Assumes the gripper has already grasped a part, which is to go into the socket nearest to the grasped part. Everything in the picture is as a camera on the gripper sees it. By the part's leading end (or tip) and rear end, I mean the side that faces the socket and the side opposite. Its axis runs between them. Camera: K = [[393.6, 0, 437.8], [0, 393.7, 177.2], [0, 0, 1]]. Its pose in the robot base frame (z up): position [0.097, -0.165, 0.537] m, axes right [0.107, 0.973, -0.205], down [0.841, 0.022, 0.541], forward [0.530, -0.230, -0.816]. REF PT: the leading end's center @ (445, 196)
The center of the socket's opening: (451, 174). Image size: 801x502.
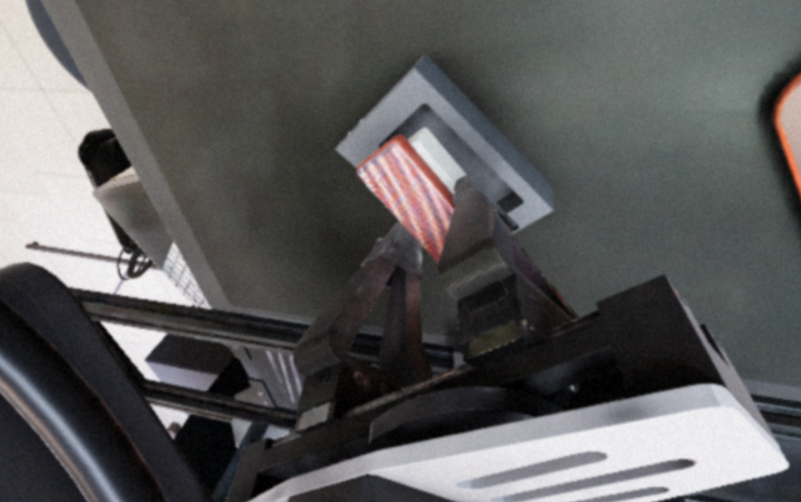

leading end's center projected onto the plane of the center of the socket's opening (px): (448, 186)
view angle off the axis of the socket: 34°

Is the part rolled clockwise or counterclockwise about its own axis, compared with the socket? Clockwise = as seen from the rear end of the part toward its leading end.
clockwise

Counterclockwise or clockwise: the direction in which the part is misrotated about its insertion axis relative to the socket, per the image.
clockwise

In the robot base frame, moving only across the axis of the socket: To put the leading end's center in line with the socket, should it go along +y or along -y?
+y

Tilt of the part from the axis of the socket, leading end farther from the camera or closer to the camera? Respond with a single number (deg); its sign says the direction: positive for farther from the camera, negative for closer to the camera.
8

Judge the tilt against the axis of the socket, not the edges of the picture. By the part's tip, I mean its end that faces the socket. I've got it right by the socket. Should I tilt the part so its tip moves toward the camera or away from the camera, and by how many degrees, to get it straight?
Tip toward the camera, 8°

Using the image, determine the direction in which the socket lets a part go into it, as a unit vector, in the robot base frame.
[0.00, 0.00, -1.00]

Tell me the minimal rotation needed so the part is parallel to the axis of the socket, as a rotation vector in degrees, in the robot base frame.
[3, 8, 0]

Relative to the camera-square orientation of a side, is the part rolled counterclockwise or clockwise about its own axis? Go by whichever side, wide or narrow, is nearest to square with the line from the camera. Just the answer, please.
clockwise
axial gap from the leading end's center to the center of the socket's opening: 9.0 mm

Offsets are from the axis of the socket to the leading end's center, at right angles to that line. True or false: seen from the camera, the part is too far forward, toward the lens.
False

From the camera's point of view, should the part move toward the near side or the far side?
Toward the near side.
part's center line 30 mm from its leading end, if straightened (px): (432, 236)
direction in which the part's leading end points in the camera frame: [0.17, -0.42, 0.89]
